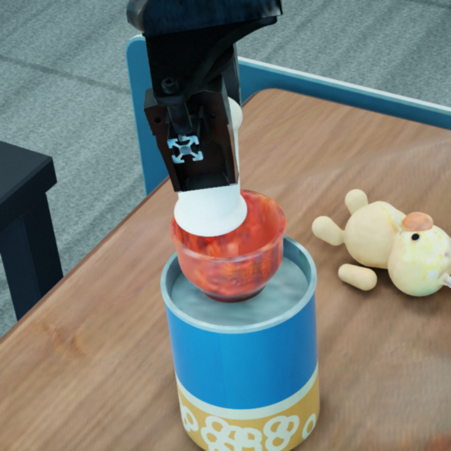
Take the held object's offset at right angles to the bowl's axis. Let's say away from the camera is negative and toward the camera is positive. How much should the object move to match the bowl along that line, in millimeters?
+4.0 mm
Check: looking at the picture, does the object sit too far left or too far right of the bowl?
Too far left
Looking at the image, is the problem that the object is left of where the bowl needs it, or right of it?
It's left of it.
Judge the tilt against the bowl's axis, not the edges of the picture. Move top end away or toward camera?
away
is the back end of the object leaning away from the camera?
no
